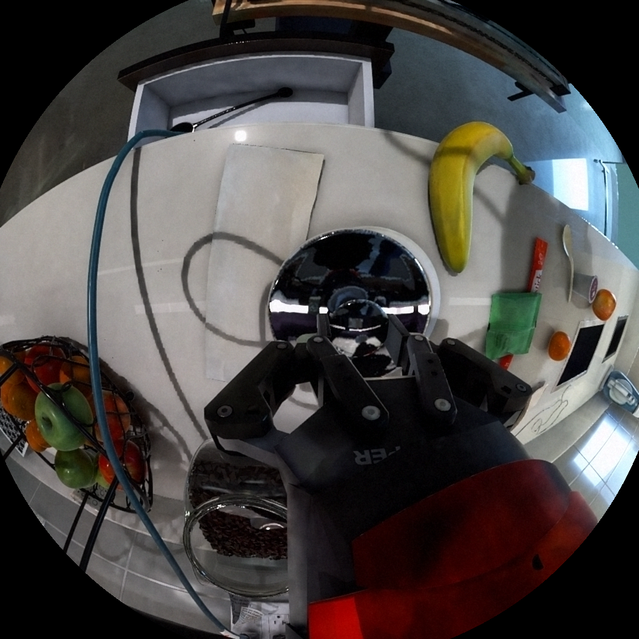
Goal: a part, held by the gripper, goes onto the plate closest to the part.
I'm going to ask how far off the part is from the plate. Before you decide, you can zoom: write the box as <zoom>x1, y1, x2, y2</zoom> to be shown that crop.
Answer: <zoom>190, 120, 540, 470</zoom>
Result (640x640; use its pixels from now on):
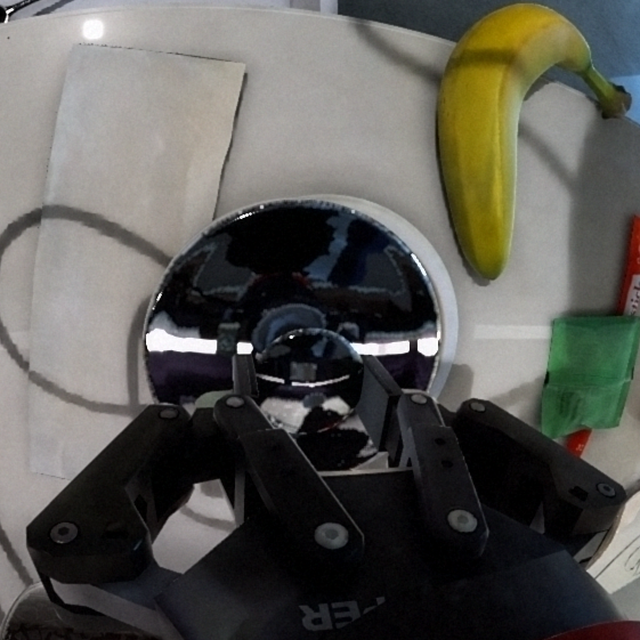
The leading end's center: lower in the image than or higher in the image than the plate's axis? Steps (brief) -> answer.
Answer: Leading end at [292, 344], plate at [328, 355]
Gap along the axis ≈ 6.1 mm
Pushed straight on, it lands at [289, 340]
Its miss has a component of 16.9 px toward the top of the picture
Scale that way ≈ 2.0 px/mm
Offset = 16.9 / 2.0 = 8.4 mm
So: higher
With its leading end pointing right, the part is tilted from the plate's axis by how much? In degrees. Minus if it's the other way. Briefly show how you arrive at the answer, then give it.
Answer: Leading end at [292, 344]
30 mm back along its center line: [303, 371]
If it were straight, that would be at [310, 370]
The difference has a component of 6.3 px left
At about 2.48 px/mm, that's 6.3 / 2.48 = 2.5 mm
Its back end leans asin(2.5 / 30) = 5° that way, so its leading end points right
So: 5
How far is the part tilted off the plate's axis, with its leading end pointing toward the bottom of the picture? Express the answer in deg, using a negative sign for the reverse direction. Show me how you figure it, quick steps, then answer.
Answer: Leading end at [292, 344]
30 mm back along its center line: [303, 371]
If it were straight, that would be at [310, 370]
The difference has a component of 0.7 px toward the bottom of the picture
At about 2.38 px/mm, that's 0.7 / 2.38 = 0.3 mm
Its back end leans asin(0.3 / 30) = 1° that way, so its leading end points toward the top of the picture
So: -1
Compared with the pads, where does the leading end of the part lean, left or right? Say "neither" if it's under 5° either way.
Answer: neither
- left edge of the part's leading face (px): [148, 345]
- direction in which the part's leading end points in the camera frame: [-0.02, -0.39, 0.92]
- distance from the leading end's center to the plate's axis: 21.0 mm
